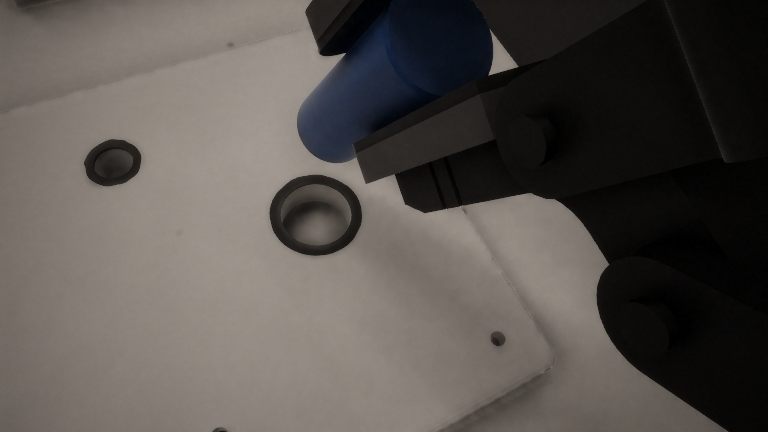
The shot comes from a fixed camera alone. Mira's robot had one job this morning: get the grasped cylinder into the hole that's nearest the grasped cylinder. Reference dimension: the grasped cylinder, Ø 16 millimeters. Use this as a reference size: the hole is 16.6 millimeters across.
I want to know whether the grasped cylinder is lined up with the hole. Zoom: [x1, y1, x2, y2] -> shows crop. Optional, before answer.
[160, 0, 520, 360]
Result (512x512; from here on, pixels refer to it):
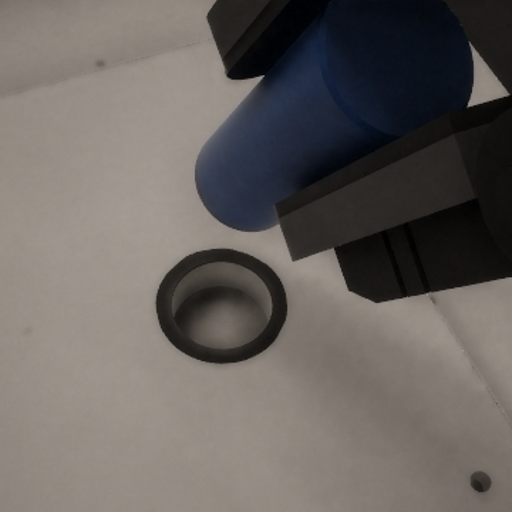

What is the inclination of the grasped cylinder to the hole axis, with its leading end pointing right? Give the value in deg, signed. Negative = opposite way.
-15

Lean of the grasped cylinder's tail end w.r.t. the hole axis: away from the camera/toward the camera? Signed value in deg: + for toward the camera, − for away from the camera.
22

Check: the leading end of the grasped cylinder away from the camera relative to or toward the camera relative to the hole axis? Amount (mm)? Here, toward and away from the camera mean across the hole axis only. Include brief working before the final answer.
Leading end at (247, 179), hole at (222, 303)
Gap along the axis ≈ 23.3 mm
Pushed straight in, it lands at (240, 260)
Its miss has a component of 44.1 px away from the camera
Scale that way ≈ 5.14 px/mm
Offset = 44.1 / 5.14 = 8.6 mm
So: away, 8.6 mm

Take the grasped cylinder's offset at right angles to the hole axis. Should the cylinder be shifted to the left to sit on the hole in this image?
Yes
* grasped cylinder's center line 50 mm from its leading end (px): (399, 57)
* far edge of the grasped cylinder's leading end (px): (256, 127)
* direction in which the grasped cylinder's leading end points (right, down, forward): [-0.36, 0.08, 0.93]
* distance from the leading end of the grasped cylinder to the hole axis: 8.9 mm
